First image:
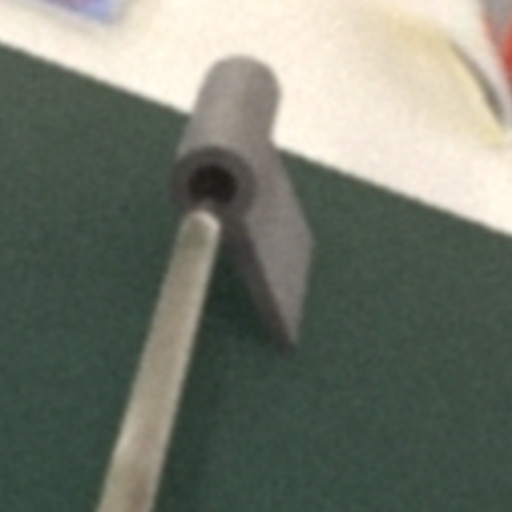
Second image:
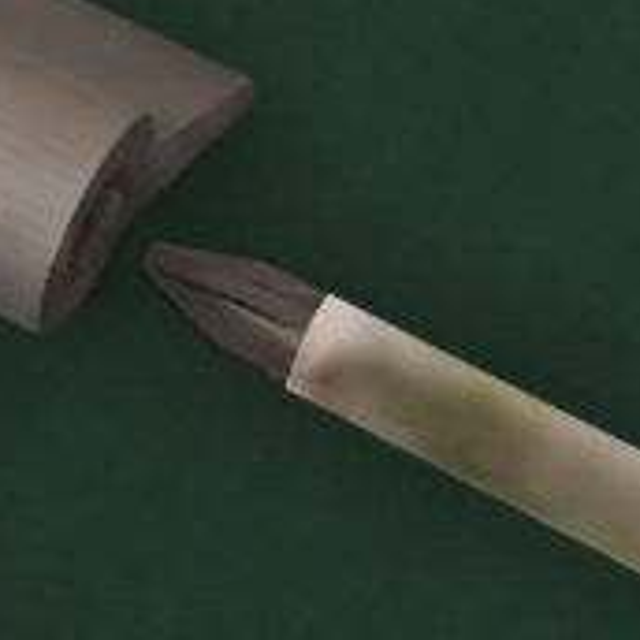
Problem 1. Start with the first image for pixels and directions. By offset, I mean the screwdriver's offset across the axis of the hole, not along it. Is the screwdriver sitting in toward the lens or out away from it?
out
